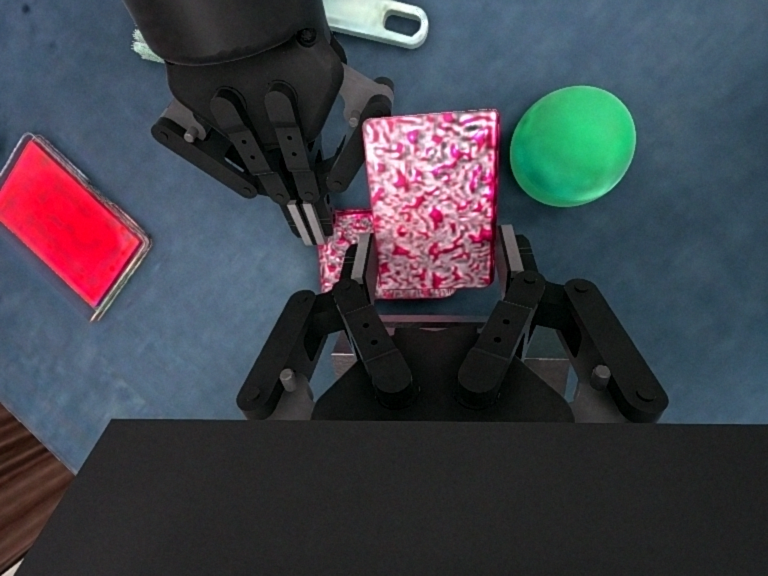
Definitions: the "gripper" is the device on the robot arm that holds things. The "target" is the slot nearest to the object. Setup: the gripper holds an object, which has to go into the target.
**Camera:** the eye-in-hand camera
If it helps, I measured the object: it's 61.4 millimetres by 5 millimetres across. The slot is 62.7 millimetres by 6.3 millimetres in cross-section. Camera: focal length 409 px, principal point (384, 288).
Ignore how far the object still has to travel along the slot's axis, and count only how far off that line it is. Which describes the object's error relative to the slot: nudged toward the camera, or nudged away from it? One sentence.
It's nudged toward the camera.
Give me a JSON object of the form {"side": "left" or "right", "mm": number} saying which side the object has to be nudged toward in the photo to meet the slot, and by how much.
{"side": "left", "mm": 4.3}
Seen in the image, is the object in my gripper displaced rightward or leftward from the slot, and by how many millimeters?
Rightward, 4.3 mm
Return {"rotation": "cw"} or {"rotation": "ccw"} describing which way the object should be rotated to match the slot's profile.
{"rotation": "cw"}
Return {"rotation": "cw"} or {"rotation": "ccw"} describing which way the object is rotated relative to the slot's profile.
{"rotation": "ccw"}
